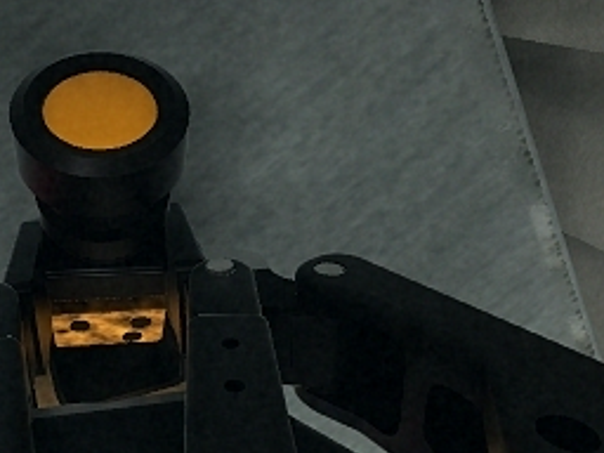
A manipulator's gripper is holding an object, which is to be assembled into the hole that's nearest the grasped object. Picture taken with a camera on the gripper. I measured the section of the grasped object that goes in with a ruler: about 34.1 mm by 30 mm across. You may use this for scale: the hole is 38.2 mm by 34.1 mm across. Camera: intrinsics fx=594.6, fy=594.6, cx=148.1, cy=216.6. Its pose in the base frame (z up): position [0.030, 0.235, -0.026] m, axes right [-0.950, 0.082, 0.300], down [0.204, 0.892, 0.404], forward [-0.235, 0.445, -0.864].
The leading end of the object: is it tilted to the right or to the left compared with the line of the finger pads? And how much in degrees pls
3 deg left
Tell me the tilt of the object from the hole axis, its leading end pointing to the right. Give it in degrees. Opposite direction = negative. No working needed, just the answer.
-1
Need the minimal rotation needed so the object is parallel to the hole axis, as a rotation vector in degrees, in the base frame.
[13, 0, -2]
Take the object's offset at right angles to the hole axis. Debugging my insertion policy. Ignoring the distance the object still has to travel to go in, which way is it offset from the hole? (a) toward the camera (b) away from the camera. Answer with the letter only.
b
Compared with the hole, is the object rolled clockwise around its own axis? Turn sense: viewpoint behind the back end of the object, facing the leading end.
Yes
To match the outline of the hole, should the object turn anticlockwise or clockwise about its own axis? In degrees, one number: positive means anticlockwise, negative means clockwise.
13
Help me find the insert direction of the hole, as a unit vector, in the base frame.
[0.00, 0.96, -0.27]
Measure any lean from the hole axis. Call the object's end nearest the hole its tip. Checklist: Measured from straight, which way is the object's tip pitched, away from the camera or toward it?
The tip is pitched 13° away from the camera.
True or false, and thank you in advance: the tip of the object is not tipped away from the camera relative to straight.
False
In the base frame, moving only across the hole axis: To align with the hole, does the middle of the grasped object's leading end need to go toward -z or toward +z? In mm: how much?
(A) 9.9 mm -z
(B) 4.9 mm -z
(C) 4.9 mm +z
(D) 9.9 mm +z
C
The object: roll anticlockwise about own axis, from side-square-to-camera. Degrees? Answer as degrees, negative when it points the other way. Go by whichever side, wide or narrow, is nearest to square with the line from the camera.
1
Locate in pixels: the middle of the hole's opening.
(109, 337)
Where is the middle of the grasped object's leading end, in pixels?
(106, 290)
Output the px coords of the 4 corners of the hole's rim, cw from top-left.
(39, 303), (145, 278), (188, 376), (66, 411)
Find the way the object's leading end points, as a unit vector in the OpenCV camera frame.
[-0.04, 0.59, 0.81]
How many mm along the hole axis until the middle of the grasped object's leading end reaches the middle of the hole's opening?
14.9 mm
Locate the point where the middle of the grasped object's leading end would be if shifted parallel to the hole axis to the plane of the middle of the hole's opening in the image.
(108, 323)
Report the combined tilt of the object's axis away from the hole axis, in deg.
13
